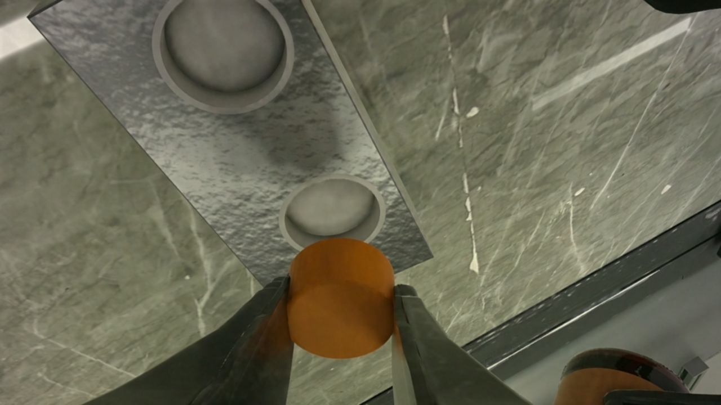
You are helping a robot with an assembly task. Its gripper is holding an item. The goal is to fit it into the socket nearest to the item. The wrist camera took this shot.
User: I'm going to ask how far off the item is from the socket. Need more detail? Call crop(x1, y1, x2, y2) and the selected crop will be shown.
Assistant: crop(110, 20, 440, 350)
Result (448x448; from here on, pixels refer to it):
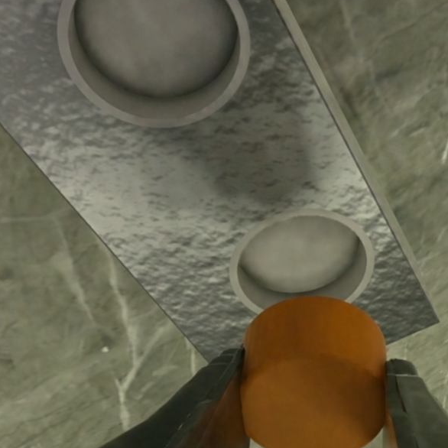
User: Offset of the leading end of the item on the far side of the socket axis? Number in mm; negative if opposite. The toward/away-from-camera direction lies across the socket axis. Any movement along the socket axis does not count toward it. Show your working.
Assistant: Leading end at [313, 353], socket at [302, 268]
Gap along the axis ≈ 35.1 mm
Pushed straight in, it lands at [293, 244]
Its miss has a component of 25.8 px closer to the camera
Scale that way ≈ 3.31 px/mm
Offset = 25.8 / 3.31 = 7.8 mm
=> -7.8
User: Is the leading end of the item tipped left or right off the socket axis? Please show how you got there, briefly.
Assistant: Leading end at [313, 353]
10 mm back along its center line: [312, 389]
If it were straight, that would be at [321, 392]
The difference has a component of 7.8 px left
At about 5.44 px/mm, that's 7.8 / 5.44 = 1.4 mm
Its tail end leans asin(1.4 / 10) = 8° that way, so its leading end points right
=> right
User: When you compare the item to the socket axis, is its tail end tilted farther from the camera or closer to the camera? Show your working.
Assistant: Leading end at [313, 353]
10 mm back along its center line: [312, 389]
If it were straight, that would be at [321, 392]
The difference has a component of 3.2 px closer to the camera
At about 3.6 px/mm, that's 3.2 / 3.6 = 0.9 mm
Its tail end leans asin(0.9 / 10) = 5° that way, so its leading end points farther from the camera
=> closer
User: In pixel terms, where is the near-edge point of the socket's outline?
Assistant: [293, 216]
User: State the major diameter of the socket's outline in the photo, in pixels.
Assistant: 131
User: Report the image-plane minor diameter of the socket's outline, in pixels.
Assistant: 100
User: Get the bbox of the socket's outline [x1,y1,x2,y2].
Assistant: [237, 215, 366, 316]
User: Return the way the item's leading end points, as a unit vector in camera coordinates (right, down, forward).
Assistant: [-0.01, -0.56, 0.83]
